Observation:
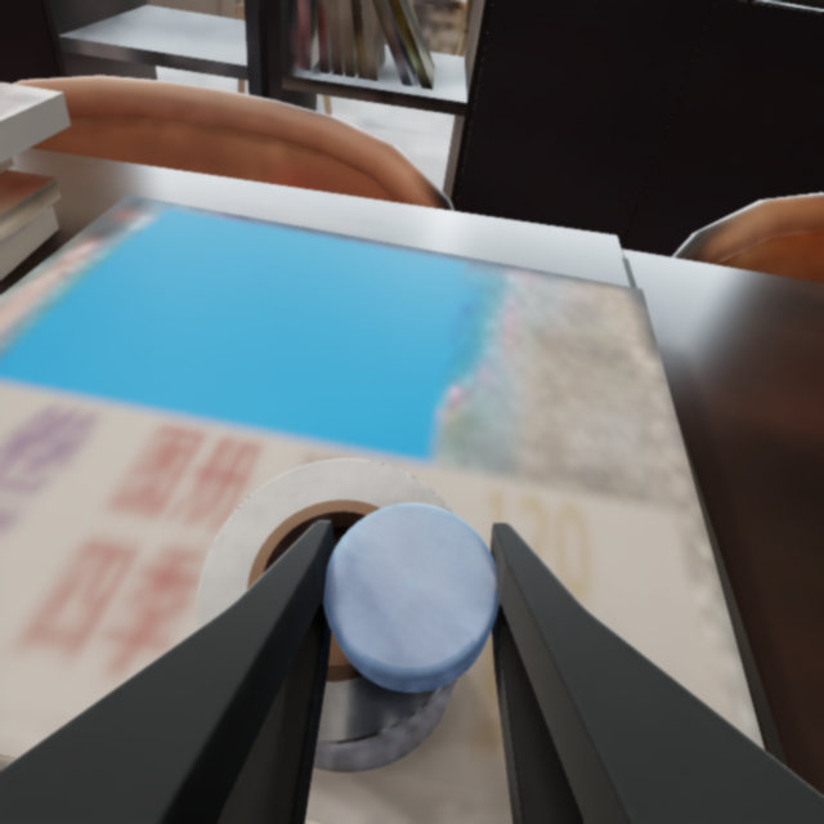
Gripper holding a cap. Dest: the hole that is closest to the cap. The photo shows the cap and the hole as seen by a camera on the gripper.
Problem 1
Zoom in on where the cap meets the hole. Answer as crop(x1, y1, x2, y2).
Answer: crop(210, 334, 700, 824)
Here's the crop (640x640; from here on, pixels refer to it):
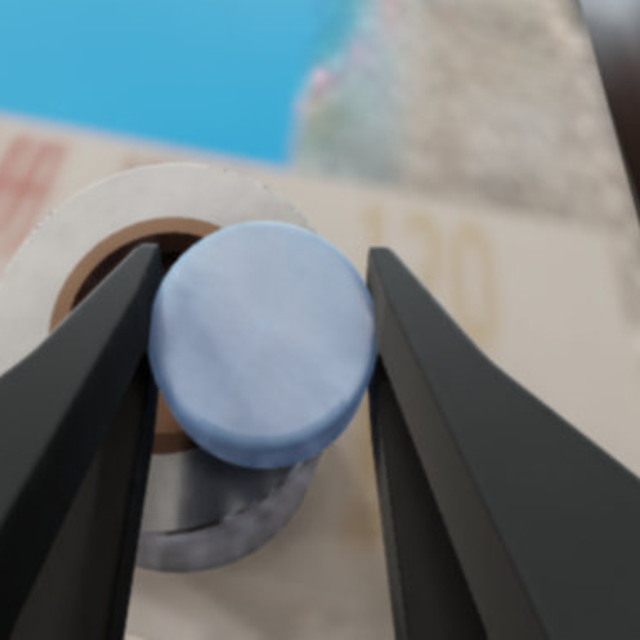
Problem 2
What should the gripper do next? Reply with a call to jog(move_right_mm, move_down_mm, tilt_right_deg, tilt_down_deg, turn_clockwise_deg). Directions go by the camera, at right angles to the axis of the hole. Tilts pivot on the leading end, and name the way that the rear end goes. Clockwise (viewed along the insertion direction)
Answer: jog(-15.7, -5.7, -1, 1, 0)
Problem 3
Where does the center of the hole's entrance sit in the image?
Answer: (165, 326)
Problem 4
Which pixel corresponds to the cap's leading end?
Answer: (264, 355)
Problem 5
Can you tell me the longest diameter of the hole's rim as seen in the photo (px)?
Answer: 208
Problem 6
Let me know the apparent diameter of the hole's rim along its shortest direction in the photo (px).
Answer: 193
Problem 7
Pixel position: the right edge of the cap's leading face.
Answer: (368, 354)
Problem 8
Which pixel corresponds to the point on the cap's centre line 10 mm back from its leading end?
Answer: (263, 337)
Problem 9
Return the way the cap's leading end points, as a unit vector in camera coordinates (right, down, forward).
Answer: [0.01, 0.52, 0.85]
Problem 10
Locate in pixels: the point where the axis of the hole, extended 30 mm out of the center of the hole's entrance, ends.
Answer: (132, 263)
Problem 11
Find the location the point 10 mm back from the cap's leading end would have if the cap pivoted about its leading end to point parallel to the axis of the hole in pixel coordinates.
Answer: (261, 338)
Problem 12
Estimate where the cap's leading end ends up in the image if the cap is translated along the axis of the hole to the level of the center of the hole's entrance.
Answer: (265, 363)
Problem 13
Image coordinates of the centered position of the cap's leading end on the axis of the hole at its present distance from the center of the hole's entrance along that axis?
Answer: (160, 317)
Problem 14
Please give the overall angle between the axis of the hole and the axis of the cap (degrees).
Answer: 1.3
